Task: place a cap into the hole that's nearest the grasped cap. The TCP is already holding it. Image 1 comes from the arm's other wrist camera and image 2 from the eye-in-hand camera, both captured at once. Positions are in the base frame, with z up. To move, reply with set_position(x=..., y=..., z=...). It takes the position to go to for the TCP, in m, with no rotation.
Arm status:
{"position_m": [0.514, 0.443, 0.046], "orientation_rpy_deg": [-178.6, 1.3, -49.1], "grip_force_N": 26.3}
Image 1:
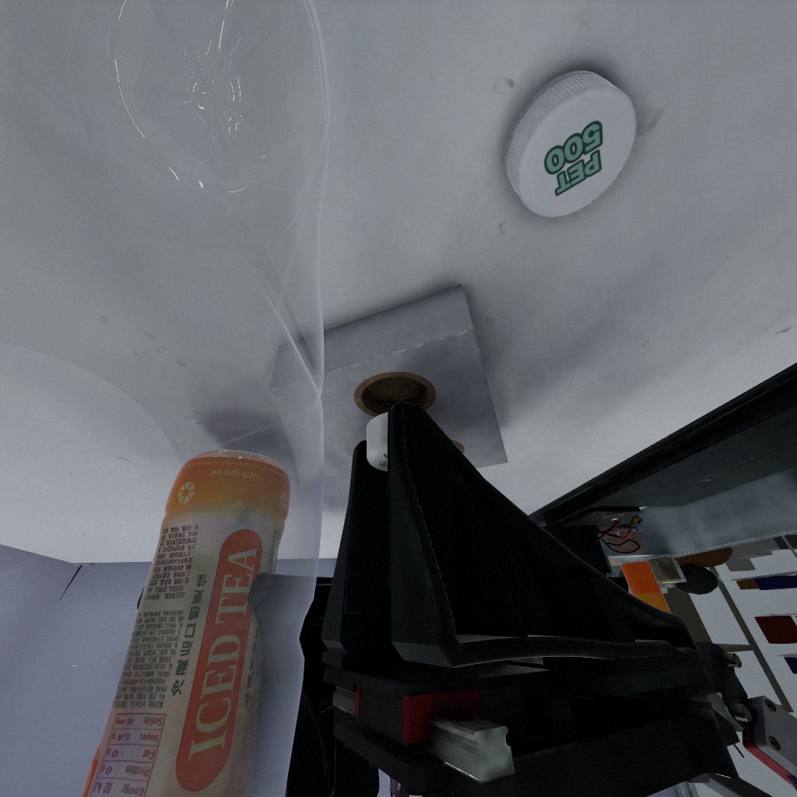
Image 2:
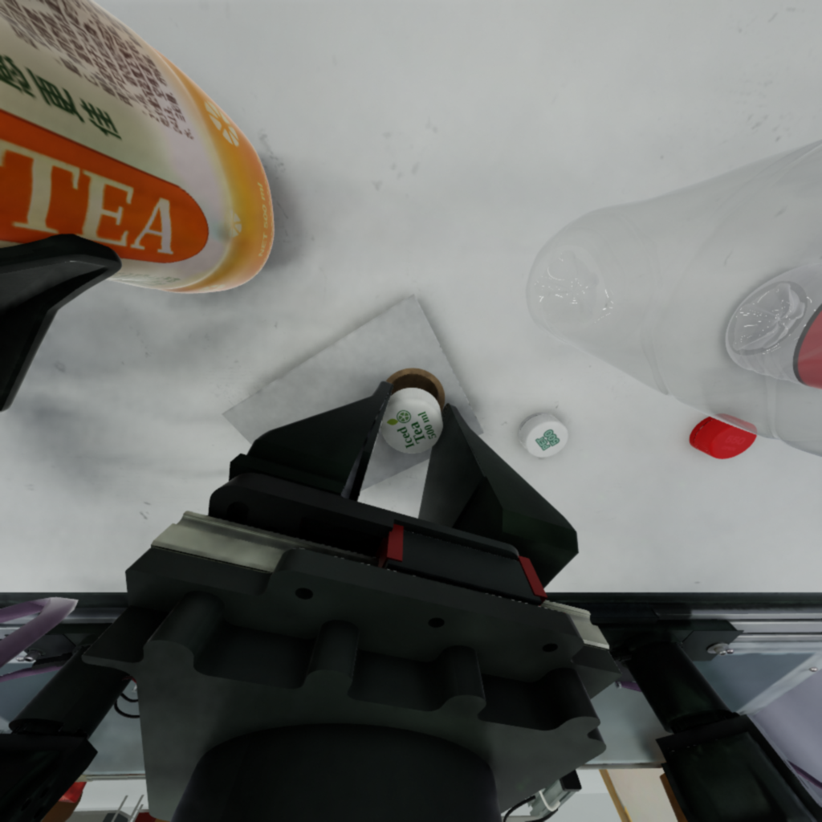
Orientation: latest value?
[-178.6, 1.3, -49.1]
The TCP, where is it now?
[0.514, 0.443, 0.046]
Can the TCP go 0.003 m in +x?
set_position(x=0.517, y=0.443, z=0.046)
